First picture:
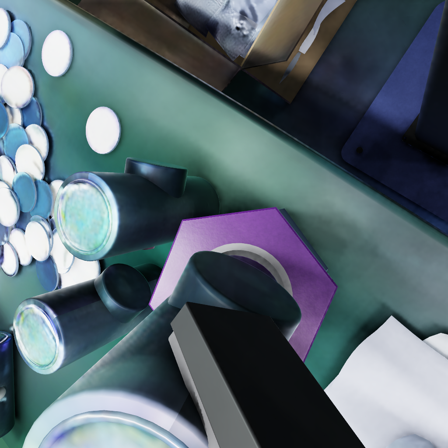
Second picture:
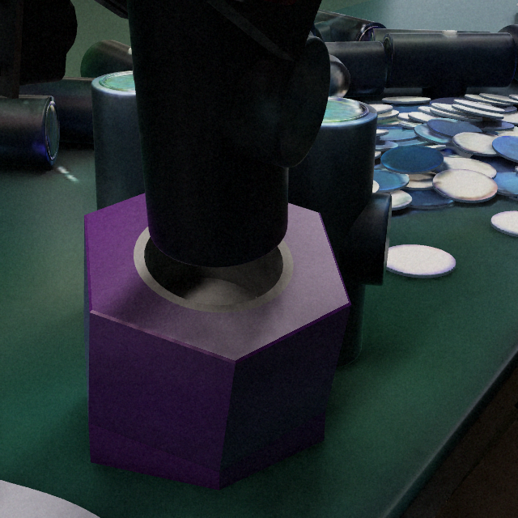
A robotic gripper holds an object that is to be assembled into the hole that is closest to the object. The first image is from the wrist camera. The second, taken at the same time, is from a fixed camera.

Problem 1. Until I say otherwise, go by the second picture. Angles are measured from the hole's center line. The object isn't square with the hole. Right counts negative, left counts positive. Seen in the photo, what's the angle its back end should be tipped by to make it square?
-7.3°
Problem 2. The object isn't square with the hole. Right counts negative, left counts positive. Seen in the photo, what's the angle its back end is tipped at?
7.3°
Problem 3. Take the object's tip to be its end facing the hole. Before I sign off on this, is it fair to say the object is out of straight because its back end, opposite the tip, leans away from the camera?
Yes
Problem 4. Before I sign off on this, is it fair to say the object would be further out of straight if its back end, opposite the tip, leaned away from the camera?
Yes
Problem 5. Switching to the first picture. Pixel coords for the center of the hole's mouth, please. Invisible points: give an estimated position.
[238, 296]
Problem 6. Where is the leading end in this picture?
[234, 301]
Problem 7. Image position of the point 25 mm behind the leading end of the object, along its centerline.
[223, 322]
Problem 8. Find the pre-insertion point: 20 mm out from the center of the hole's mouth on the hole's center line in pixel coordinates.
[232, 305]
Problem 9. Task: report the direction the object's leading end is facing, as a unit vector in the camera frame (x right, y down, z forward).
[0.22, -0.14, 0.97]
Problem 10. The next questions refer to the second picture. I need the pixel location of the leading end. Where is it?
[218, 227]
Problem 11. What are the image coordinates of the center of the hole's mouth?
[214, 257]
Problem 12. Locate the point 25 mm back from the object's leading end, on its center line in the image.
[215, 165]
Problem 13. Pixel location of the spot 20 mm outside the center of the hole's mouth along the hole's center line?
[219, 212]
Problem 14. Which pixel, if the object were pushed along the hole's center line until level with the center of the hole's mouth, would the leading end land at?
[214, 257]
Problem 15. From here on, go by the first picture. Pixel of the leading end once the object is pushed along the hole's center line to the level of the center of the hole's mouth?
[238, 295]
